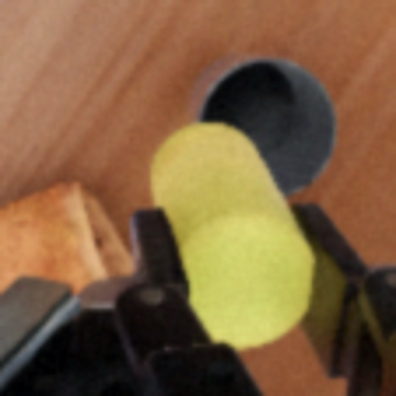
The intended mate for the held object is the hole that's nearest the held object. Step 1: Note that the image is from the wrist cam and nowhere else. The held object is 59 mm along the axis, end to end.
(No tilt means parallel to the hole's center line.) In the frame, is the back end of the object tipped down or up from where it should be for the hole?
down

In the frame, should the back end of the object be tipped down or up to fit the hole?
up

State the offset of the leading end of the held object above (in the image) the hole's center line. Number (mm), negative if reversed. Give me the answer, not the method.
-8

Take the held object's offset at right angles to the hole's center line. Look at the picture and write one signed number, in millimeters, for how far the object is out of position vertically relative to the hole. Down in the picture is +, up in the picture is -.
+8 mm

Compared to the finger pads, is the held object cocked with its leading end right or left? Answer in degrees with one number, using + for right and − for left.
2.2

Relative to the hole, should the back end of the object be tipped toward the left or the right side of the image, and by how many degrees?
Toward the left side, 3.7 degrees

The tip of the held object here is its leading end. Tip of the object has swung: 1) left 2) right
1
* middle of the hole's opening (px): (267, 129)
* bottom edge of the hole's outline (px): (264, 196)
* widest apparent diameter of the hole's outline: 136 px
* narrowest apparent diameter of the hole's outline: 131 px
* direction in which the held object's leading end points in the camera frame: [0.05, -0.37, 0.93]
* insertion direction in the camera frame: [0.12, -0.19, 0.97]

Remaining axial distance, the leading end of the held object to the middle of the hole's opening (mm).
Can't tell exactly when looking along the axis: roughly 29 to 55 mm. A side view would help.
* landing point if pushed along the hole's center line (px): (197, 154)
